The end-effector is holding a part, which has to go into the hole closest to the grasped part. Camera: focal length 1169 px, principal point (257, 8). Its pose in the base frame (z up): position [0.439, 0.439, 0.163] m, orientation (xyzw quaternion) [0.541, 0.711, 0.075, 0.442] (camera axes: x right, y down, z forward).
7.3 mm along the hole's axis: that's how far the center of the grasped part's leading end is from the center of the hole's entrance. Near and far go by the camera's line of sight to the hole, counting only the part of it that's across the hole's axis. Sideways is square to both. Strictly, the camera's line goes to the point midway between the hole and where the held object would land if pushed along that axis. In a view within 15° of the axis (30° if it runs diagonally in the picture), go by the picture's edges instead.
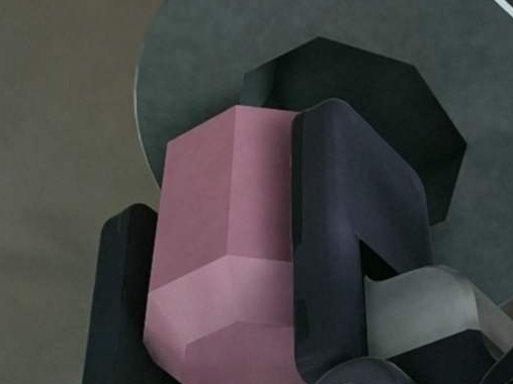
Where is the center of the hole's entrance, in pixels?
(344, 147)
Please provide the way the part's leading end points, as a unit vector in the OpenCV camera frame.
[0.03, -0.62, 0.79]
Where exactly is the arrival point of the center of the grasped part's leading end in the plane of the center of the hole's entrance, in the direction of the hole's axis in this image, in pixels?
(283, 154)
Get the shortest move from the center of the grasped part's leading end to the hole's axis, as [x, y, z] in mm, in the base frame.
[-4.2, 8.0, -3.1]
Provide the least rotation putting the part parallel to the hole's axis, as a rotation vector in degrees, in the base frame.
[18, -8, 7]
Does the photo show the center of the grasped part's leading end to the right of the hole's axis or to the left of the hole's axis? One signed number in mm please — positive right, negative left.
-7.0
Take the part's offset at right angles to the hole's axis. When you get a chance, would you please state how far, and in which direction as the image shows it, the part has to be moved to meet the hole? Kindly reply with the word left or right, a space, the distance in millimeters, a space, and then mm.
right 7.0 mm
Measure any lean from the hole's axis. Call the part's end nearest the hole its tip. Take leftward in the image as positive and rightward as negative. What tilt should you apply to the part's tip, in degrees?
-21°
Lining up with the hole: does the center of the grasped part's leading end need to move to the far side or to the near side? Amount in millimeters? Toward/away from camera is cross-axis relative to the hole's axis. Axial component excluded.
near side, 6.4 mm
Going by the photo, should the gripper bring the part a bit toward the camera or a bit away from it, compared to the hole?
A bit toward the camera, 6.4 mm.
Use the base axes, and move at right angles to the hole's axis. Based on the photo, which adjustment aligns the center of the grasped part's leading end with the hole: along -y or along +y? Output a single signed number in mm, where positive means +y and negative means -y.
+8.0
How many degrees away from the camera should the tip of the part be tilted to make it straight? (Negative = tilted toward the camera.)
4°
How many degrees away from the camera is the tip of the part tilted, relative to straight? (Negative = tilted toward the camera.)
-4°
